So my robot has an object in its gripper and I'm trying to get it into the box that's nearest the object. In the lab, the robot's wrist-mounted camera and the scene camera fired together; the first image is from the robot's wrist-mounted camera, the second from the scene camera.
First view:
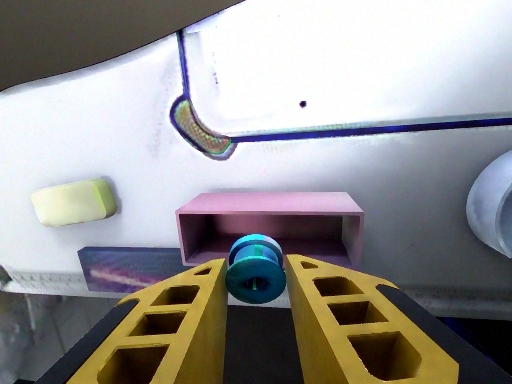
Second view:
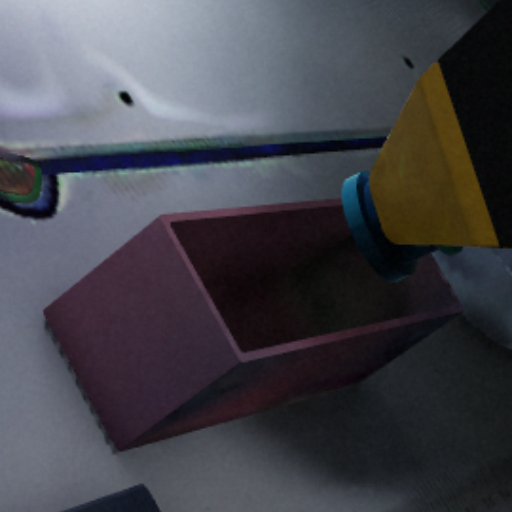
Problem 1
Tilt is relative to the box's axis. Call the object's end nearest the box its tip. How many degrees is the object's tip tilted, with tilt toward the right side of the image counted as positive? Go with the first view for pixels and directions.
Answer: -10°

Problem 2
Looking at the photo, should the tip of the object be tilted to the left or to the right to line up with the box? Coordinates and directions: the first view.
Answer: To the right.

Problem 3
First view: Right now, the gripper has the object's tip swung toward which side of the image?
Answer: Left

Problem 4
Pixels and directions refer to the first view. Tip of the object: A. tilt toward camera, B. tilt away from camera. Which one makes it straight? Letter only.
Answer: B

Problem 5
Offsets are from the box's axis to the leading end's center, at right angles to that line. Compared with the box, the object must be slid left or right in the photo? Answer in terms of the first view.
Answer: Right

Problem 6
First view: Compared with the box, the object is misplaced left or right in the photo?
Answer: Left
